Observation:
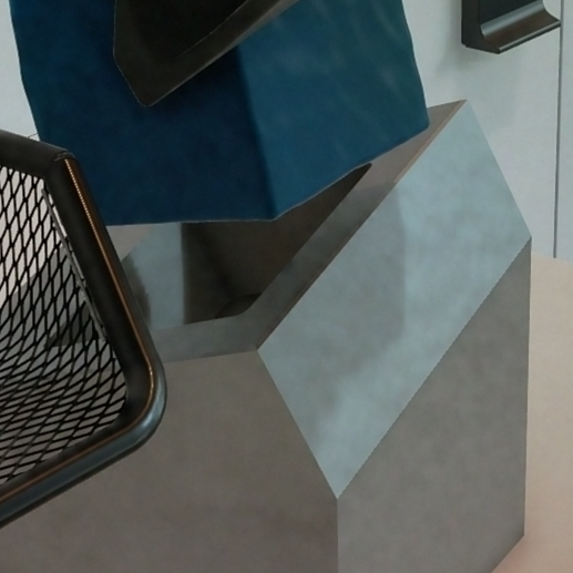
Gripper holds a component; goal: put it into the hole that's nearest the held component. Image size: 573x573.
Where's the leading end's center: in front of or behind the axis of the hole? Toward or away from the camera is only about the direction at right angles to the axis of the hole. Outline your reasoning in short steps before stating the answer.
Leading end at [246, 176], hole at [207, 254]
Gap along the axis ≈ 17.5 mm
Pushed straight in, it lands at [281, 245]
Its miss has a component of 26.8 px toward the viewer
Scale that way ≈ 1.58 px/mm
Offset = 26.8 / 1.58 = 17.0 mm
Answer: In front
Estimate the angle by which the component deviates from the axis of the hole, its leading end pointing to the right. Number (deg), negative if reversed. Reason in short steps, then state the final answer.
Leading end at [246, 176]
20 mm back along its center line: [224, 86]
If it were straight, that would be at [203, 96]
The difference has a component of 22.6 px to the right
At about 4.8 px/mm, that's 22.6 / 4.8 = 4.7 mm
Its back end leans asin(4.7 / 20) = 14° that way, so its leading end points to the left
Answer: -14
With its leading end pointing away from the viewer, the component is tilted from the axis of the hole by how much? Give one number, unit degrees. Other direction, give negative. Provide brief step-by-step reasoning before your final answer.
If it were straight, the component would be seen about 71° from end-on
It's seen about 75° from end-on
Its back end leans 75 - 71 = 4° away from the viewer, so its leading end points toward the viewer
Answer: -4
